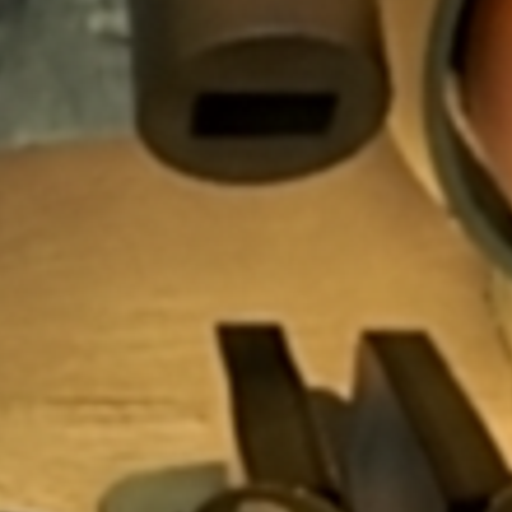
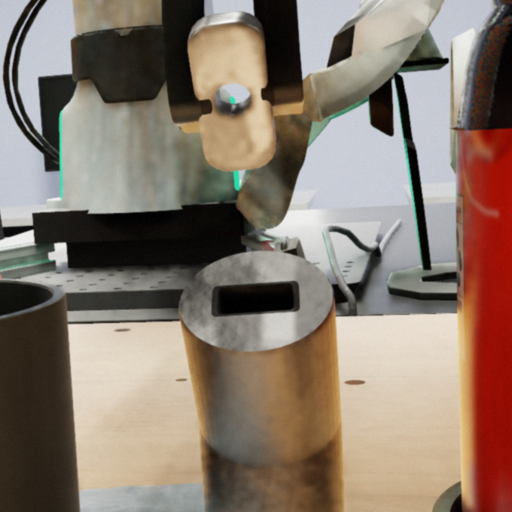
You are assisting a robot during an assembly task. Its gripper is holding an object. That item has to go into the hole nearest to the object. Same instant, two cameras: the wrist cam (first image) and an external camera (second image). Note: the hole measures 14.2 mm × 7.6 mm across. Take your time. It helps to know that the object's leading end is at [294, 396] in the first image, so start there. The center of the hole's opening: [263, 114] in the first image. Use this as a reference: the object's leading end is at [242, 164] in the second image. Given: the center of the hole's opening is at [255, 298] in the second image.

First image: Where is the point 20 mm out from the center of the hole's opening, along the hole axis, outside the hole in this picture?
[280, 266]

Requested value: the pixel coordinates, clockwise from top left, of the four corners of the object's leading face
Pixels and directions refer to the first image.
[251, 381], [346, 383], [337, 410], [244, 408]

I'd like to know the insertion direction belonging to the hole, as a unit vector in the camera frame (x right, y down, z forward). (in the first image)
[-0.03, -0.86, 0.51]

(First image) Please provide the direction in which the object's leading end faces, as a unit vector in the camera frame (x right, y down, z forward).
[-0.01, -0.80, 0.60]

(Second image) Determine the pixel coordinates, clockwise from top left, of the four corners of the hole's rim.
[218, 288], [292, 282], [293, 309], [217, 314]

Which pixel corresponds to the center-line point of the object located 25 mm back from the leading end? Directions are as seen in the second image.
[222, 20]

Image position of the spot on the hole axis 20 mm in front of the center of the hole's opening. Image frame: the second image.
[245, 213]

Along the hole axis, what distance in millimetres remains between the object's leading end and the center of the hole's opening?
33 mm

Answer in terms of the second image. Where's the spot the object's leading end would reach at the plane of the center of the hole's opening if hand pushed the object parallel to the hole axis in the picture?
[260, 313]

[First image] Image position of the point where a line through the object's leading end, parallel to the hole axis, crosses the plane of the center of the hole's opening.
[266, 137]

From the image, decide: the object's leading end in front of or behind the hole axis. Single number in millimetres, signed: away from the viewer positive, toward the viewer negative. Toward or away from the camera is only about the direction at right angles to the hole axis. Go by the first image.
4

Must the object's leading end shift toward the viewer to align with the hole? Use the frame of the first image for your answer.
Yes

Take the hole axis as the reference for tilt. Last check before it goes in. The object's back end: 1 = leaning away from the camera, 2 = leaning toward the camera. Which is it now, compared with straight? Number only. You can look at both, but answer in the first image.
2

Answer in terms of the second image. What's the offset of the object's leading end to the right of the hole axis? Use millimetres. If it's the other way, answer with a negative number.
1

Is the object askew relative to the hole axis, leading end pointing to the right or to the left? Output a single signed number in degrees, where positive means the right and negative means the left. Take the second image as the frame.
1
